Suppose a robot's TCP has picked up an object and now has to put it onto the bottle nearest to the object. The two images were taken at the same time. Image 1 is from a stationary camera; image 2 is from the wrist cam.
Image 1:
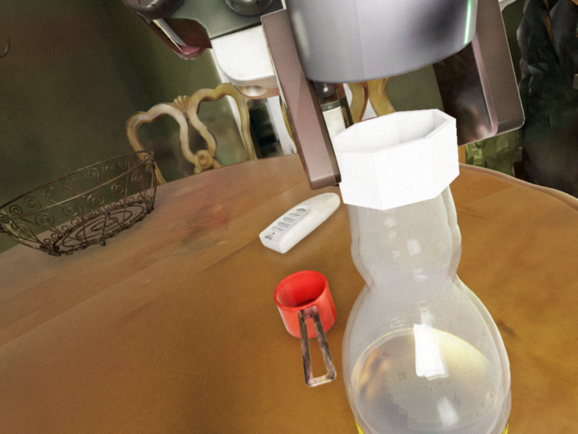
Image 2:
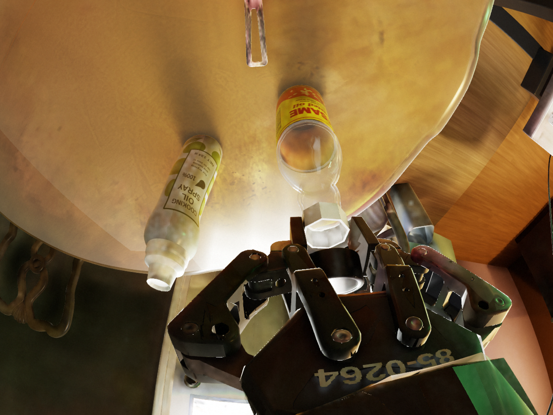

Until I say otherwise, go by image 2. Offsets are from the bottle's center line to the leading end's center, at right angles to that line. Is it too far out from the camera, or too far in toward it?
Too far out from the camera, 3.5 mm.

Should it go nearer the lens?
Yes

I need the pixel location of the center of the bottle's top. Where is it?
[325, 234]

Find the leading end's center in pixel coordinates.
[329, 260]

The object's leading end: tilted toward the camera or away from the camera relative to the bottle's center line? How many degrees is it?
9.4° toward

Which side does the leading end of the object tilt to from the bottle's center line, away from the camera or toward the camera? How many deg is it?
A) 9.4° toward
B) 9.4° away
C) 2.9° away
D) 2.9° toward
A

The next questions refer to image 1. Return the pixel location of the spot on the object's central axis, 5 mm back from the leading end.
[379, 27]

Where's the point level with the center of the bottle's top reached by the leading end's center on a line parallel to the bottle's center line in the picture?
[393, 131]

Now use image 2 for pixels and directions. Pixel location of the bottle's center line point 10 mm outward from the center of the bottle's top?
[327, 247]

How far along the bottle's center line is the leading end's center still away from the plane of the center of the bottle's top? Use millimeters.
17.4 mm

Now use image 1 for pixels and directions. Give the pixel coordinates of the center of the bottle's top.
[386, 129]

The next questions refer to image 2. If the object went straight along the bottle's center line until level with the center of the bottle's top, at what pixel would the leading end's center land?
[326, 237]

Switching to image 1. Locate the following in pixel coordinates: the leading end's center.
[381, 53]

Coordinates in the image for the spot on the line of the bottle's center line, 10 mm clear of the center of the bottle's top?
[379, 88]

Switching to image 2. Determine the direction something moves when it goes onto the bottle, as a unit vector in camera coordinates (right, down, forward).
[0.00, -0.70, 0.72]

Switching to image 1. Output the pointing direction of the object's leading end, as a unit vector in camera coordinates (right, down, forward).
[0.25, 0.77, 0.58]

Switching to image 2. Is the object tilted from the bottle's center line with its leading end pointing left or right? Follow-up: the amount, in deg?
1.2° right

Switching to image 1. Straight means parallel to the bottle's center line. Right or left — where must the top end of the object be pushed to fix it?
It must be pushed to the left.

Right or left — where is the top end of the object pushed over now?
It is pushed over to the right.
